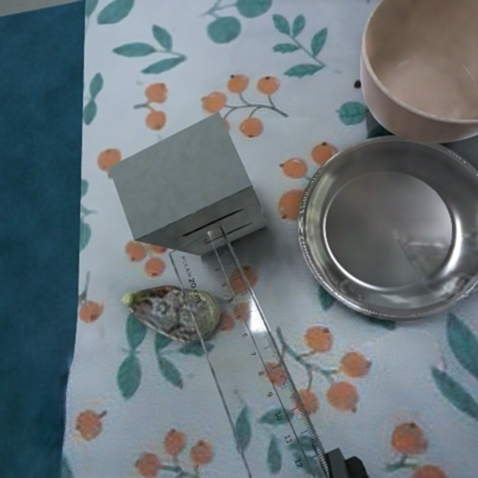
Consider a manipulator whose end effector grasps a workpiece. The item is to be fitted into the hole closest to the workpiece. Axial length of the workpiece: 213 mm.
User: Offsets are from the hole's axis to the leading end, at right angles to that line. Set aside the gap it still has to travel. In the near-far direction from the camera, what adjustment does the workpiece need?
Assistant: Move it nearer the camera.

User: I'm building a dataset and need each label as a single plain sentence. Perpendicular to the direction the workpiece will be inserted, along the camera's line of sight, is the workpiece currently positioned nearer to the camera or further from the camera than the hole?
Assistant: It is positioned further from the camera.

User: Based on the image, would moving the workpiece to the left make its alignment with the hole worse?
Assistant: Yes

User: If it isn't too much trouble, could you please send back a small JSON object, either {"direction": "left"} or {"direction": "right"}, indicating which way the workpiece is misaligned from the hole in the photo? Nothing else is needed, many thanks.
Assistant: {"direction": "left"}

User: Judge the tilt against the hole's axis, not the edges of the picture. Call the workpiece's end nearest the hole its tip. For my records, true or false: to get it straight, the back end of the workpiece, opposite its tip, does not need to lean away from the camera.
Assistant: False

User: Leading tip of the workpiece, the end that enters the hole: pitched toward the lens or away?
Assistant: Away

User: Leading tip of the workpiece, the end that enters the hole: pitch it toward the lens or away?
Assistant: Toward the lens
